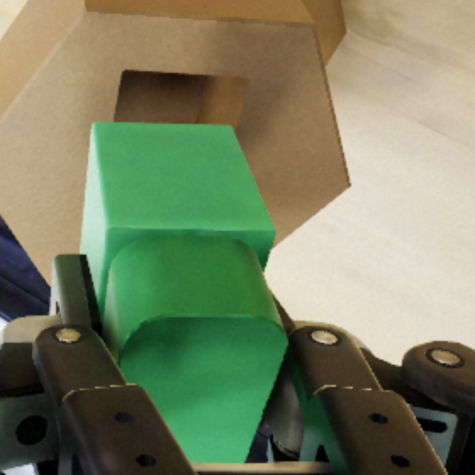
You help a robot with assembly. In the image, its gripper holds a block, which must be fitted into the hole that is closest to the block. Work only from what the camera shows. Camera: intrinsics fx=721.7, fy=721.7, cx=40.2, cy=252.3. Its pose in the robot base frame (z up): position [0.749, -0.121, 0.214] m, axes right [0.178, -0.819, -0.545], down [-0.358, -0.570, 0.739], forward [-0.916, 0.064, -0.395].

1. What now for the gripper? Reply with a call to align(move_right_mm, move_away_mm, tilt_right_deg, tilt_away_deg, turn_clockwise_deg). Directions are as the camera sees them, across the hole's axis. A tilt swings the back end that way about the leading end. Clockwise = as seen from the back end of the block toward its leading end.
align(7.2, 4.8, -1, 4, 2)

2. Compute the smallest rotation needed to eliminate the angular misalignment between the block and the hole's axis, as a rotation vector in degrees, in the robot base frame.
[0, -4, -2]

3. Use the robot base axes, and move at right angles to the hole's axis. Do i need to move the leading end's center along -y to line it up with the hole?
yes

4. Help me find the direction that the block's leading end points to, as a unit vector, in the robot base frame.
[-0.48, 0.43, -0.77]

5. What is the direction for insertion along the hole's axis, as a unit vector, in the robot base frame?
[-0.41, 0.45, -0.79]
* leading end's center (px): [144, 235]
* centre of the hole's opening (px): [161, 176]
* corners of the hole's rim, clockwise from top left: [122, 69], [251, 78], [193, 261], [89, 255]
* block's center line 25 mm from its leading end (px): [158, 305]
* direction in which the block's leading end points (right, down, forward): [-0.01, -0.64, 0.77]
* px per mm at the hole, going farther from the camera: 2.8
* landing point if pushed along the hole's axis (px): [133, 168]
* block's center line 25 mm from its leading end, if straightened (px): [156, 311]
